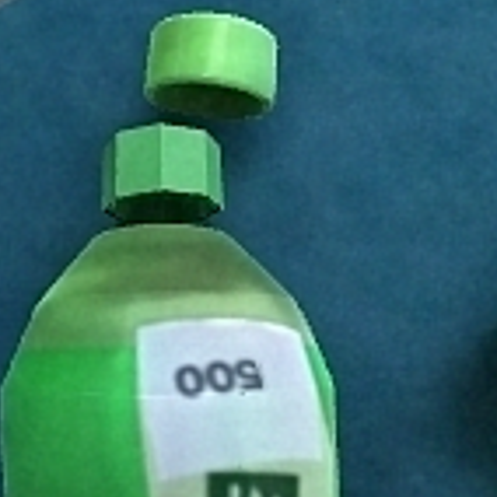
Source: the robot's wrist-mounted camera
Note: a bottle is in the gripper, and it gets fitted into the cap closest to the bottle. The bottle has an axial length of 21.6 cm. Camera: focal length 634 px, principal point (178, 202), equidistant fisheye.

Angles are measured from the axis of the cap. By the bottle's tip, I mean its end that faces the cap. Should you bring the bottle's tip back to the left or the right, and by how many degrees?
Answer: The right, 7.5°
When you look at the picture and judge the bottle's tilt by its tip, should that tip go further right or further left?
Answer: The tip should go further right.
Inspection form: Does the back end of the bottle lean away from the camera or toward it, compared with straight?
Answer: The back end leans 10.1° toward the camera.
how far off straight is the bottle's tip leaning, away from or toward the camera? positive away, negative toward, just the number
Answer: +10.1°
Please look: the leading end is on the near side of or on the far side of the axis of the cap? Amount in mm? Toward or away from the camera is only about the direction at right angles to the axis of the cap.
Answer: Can't tell exactly from this view: somewhere between 8.0 mm to the near side and 4.0 mm to the far side. A closer look or another angle would help.
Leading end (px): (161, 147)
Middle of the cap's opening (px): (208, 101)
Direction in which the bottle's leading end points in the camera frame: [-0.02, -0.95, 0.30]
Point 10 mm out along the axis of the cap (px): (204, 142)
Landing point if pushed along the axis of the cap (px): (168, 89)
